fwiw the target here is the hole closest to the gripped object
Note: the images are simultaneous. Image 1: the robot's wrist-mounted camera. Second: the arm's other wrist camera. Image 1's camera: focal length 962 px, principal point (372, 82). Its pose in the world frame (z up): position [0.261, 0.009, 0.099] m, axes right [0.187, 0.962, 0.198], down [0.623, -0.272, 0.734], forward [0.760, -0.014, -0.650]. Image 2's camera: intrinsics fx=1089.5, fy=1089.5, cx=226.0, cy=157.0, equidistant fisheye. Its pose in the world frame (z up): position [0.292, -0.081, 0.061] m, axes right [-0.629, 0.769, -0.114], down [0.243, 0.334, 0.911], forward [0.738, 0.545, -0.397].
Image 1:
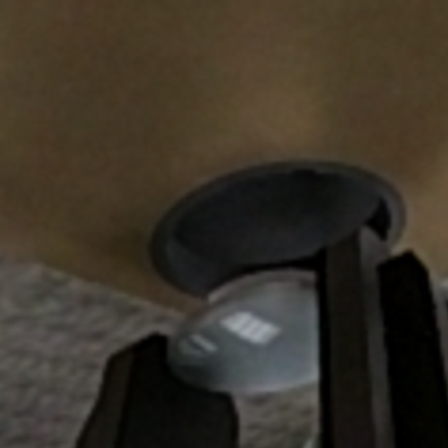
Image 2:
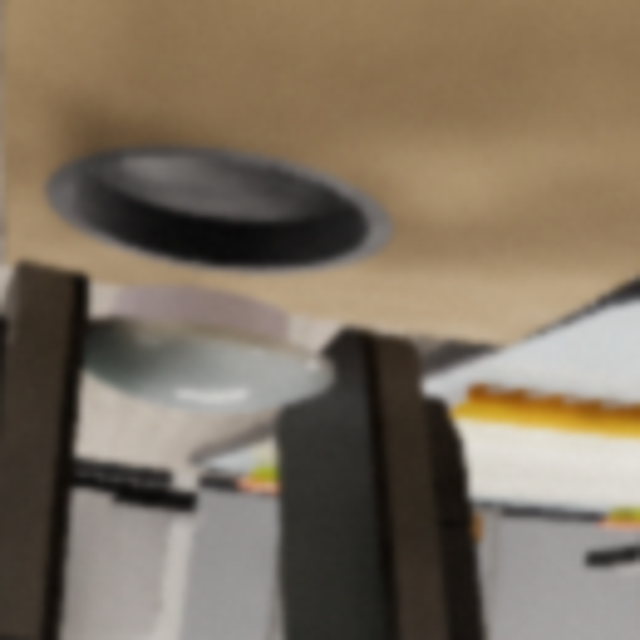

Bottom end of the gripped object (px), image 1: (269, 304)
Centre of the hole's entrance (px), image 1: (281, 239)
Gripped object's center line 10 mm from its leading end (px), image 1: (280, 369)
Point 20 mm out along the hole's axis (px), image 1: (300, 359)
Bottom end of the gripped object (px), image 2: (200, 310)
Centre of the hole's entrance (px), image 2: (217, 219)
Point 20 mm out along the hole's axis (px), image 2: (195, 392)
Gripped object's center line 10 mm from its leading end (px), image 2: (188, 402)
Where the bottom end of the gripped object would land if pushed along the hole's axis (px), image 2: (214, 206)
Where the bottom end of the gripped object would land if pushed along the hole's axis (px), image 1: (259, 235)
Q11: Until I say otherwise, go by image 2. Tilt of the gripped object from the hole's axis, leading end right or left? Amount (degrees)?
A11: Right, 1°
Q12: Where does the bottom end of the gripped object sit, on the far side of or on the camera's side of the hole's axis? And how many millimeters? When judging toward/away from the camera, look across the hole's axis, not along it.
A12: Camera's side, 3.8 mm
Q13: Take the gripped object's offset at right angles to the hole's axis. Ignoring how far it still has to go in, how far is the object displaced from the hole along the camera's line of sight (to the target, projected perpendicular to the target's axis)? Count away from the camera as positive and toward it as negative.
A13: -3.8 mm
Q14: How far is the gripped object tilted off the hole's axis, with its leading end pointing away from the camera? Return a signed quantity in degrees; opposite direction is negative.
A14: -2
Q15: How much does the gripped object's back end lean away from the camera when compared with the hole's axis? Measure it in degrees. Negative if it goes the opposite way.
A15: 2
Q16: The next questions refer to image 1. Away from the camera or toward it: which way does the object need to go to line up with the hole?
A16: away
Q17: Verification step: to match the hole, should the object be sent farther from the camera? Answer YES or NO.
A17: YES
